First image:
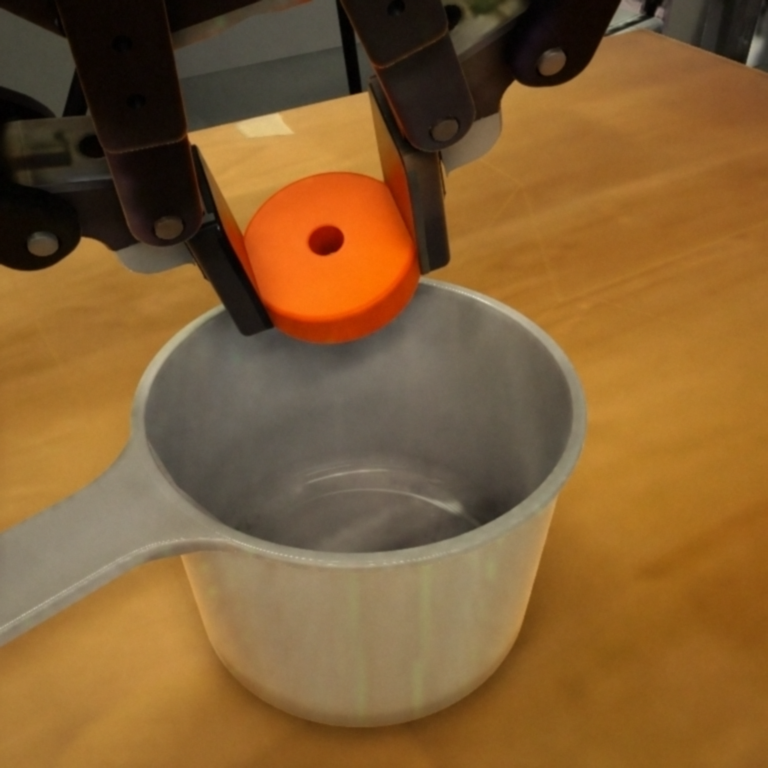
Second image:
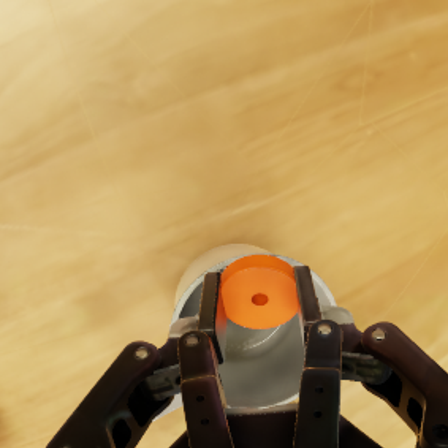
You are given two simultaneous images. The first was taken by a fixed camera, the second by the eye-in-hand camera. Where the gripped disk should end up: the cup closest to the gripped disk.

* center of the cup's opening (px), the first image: (359,389)
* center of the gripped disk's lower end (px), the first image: (336,269)
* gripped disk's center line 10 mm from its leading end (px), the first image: (327,241)
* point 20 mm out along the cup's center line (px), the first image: (357,302)
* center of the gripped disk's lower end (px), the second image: (259,286)
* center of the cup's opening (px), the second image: (258,338)
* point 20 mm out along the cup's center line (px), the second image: (269,355)
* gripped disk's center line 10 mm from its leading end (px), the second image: (260,300)
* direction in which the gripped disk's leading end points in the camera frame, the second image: [-0.11, -0.39, 0.92]
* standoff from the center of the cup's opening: 8.9 mm
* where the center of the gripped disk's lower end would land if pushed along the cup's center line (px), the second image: (255,281)
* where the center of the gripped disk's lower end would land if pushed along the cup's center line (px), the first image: (337,304)
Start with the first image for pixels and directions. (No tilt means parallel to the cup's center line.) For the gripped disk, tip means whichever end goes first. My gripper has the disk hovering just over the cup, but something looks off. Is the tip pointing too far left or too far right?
Too far right.
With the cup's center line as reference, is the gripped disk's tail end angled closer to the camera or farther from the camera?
closer
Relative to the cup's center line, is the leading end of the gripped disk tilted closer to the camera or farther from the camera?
farther
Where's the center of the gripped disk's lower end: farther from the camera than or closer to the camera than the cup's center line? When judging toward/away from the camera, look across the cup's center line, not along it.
farther
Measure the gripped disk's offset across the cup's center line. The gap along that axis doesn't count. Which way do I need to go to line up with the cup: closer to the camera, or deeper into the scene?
Closer to the camera.
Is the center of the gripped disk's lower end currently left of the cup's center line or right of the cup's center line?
left
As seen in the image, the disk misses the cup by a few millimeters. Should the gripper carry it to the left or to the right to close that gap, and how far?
To the right, 3.9 mm
